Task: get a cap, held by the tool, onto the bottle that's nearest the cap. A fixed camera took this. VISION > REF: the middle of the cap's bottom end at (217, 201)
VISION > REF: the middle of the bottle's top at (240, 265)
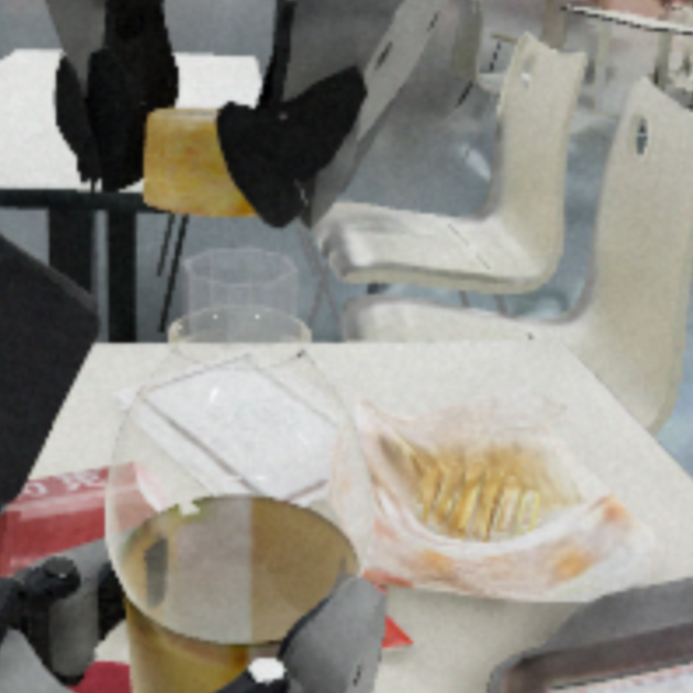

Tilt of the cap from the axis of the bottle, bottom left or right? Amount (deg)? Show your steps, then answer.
Bottom at (217, 201)
10 mm back along its center line: (219, 150)
If it were straight, that would be at (218, 151)
The difference has a component of 1.2 px right
At about 5.18 px/mm, that's 1.2 / 5.18 = 0.2 mm
Its top leans asin(0.2 / 10) = 1° that way, so its bottom points left
So: Left, 1°
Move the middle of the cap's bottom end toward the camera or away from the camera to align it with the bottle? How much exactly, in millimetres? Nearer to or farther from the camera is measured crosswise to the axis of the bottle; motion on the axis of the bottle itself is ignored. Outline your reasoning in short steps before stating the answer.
Bottom at (217, 201), bottle at (240, 265)
Gap along the axis ≈ 14.4 mm
Pushed straight on, it lands at (216, 270)
Its miss has a component of 5.3 px toward the camera
Scale that way ≈ 1.76 px/mm
Offset = 5.3 / 1.76 = 3.0 mm
So: Away, 3.0 mm
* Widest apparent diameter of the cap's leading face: 149 px
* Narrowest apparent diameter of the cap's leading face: 30 px
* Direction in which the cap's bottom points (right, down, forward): [-0.07, 0.97, 0.24]
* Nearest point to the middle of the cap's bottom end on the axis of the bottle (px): (241, 197)
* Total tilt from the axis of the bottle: 5°
